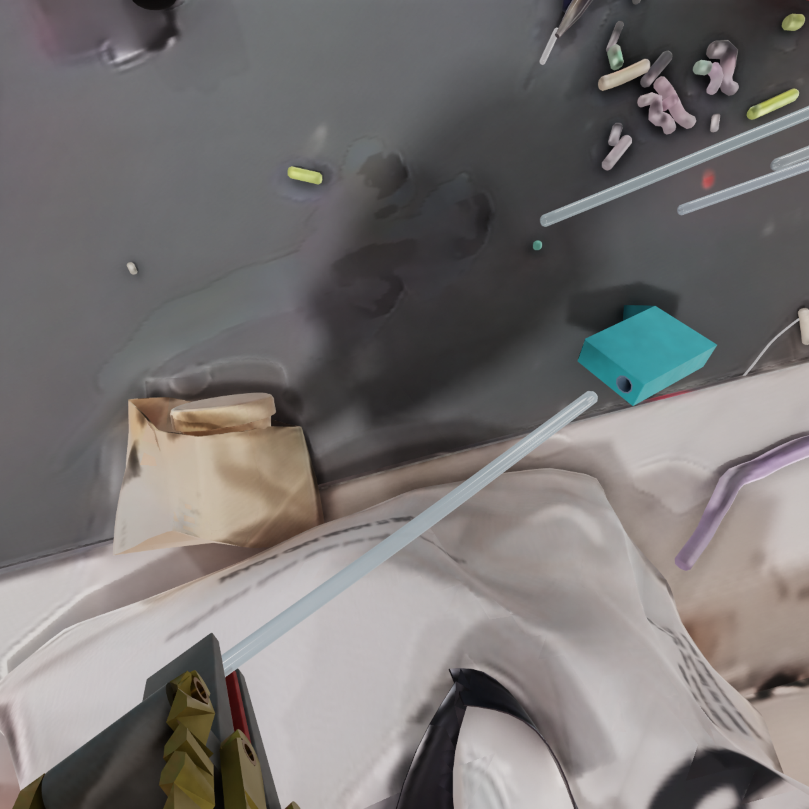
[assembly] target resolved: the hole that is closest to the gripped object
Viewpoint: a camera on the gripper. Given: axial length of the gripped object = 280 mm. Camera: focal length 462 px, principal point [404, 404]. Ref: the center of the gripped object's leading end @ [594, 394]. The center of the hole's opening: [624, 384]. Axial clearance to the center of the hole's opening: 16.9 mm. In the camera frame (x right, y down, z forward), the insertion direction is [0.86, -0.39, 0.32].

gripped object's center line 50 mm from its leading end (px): [521, 449]
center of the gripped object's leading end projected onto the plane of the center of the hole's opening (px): [619, 381]
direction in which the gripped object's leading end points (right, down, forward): [0.80, -0.50, 0.34]
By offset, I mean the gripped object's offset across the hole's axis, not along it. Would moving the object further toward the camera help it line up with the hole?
Yes
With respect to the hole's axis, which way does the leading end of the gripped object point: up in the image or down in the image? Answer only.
up
